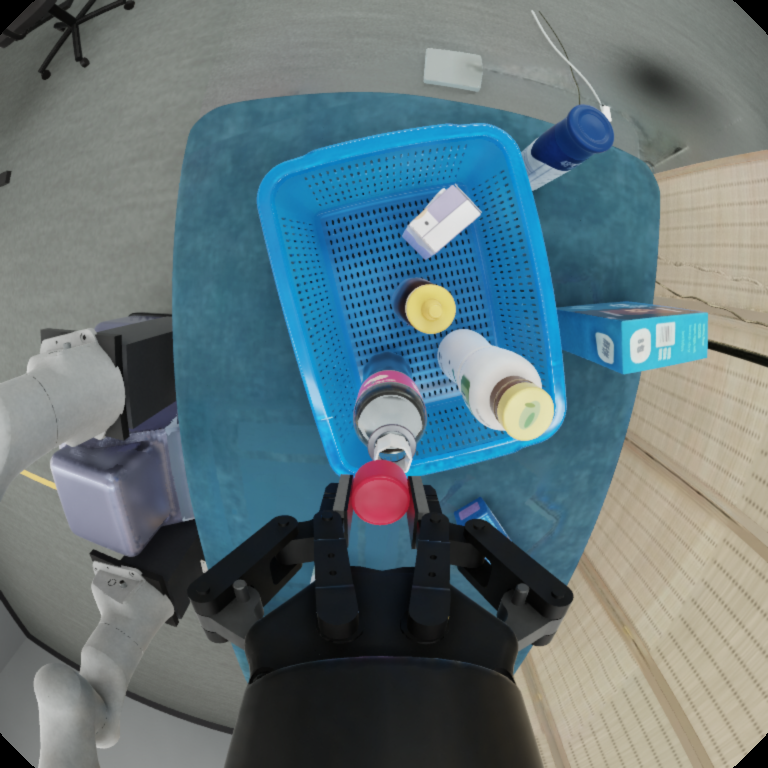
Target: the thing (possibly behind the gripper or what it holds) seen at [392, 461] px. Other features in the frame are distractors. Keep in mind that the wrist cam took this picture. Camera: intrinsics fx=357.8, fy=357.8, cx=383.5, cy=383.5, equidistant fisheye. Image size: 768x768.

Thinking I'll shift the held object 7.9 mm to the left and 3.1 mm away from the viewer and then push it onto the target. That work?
Not yet. That move goes the wrong way. Tilt the held object's rear end 4.1° away from the viewer, pivoting on its leading end. Move the held object 7.9 mm to the right and 3.1 mm away from the viewer. Then guide it straight on.
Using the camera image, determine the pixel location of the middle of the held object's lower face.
(380, 484)
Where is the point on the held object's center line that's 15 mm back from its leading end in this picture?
(380, 497)
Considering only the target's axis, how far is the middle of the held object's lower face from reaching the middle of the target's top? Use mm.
32.4 mm
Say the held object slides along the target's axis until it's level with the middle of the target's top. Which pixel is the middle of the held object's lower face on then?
(380, 457)
